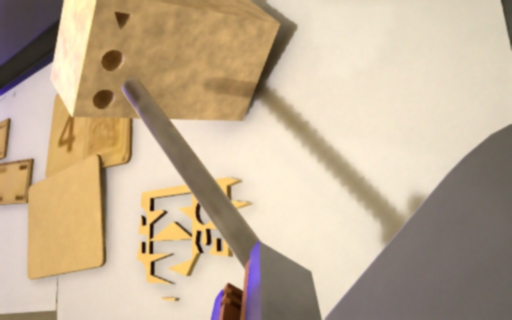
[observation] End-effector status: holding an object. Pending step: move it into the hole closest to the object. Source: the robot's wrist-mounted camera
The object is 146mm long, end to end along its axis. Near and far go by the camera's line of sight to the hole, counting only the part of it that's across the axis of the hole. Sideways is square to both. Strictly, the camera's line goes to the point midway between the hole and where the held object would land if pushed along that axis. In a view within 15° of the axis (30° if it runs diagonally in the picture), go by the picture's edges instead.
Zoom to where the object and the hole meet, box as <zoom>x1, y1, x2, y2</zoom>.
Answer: <zoom>60, 10, 190, 140</zoom>
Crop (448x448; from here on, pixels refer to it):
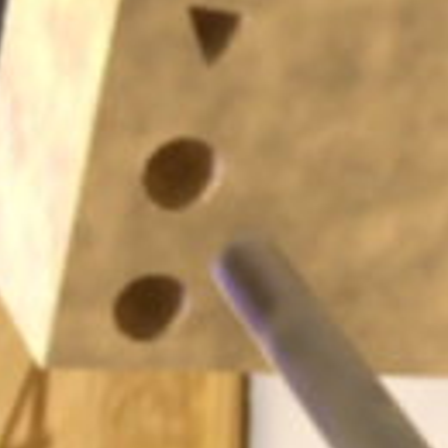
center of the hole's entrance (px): (182, 175)
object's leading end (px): (247, 264)
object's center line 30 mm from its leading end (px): (357, 418)
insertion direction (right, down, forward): [-0.52, -0.58, 0.63]
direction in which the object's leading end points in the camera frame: [-0.51, -0.60, 0.62]
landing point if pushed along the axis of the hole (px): (208, 212)
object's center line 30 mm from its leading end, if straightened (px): (359, 413)
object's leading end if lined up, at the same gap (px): (221, 226)
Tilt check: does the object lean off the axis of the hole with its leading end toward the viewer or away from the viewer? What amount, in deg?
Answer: toward, 0.8 deg
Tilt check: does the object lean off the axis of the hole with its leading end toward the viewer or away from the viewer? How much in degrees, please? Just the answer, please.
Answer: toward, 0.8 deg
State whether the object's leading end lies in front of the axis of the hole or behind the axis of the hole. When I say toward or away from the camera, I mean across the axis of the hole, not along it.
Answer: behind
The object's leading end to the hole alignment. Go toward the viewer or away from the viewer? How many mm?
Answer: toward, 5.9 mm
